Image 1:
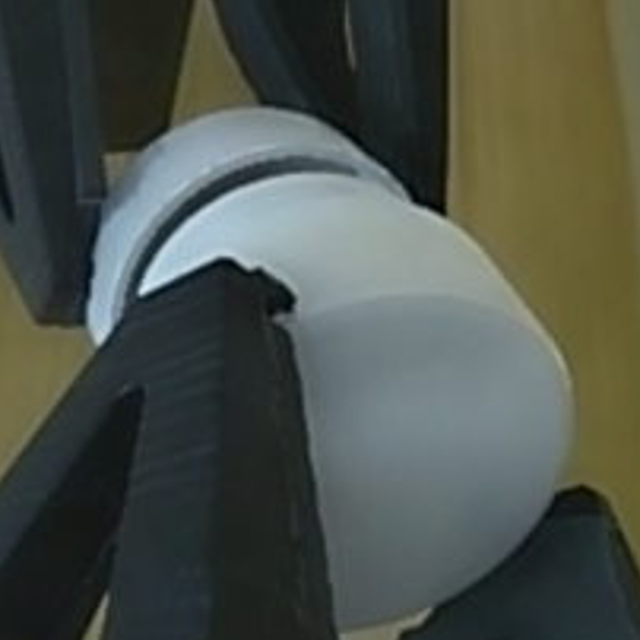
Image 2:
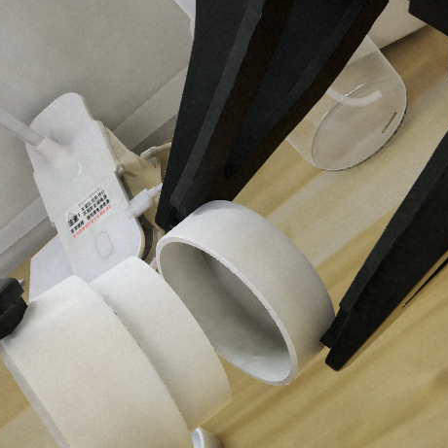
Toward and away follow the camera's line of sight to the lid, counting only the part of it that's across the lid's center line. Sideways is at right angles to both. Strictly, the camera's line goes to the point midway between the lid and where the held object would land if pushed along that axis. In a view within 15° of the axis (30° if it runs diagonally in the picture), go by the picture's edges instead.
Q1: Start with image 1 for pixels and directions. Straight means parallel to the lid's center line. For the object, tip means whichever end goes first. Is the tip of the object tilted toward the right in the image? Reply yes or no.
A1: yes
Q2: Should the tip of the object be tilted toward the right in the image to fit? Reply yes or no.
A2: no
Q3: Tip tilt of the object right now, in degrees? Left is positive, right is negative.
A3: -9°
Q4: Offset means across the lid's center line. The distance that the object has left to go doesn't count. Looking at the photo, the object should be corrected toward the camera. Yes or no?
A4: No
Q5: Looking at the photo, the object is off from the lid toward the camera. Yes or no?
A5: Yes
